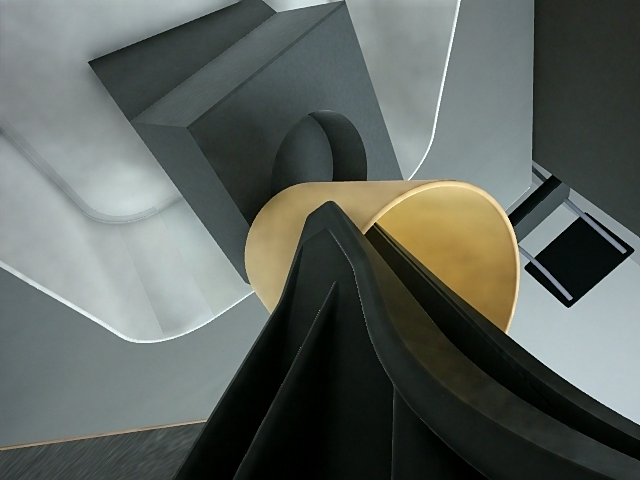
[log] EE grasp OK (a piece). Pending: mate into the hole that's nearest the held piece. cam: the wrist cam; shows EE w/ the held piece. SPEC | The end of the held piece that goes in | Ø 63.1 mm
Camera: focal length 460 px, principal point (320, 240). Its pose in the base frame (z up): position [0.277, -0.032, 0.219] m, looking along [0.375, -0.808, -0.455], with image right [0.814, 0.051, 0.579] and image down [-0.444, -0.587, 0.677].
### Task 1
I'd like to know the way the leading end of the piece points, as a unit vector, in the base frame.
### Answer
[0.00, -0.57, -0.82]
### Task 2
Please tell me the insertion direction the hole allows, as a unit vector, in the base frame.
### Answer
[-0.24, -0.45, -0.86]
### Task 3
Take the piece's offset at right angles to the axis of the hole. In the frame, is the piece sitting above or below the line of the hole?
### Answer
Below
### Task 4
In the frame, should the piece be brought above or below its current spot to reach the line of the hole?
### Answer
Above
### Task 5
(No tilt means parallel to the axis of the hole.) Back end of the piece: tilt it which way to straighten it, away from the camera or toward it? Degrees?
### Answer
Away from the camera, 15°
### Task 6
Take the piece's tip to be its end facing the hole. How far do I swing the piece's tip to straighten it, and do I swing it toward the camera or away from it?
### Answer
15°, toward the camera
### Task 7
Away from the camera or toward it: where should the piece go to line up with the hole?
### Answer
Away from it
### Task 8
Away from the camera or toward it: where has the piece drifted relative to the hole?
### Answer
Toward it
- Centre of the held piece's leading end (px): (306, 248)
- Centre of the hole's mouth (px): (323, 181)
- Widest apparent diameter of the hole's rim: 139 px
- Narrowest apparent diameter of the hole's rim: 95 px
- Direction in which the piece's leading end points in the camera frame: [-0.51, -0.22, 0.83]
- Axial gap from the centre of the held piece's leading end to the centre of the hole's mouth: 13 mm
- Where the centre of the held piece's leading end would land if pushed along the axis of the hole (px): (285, 242)
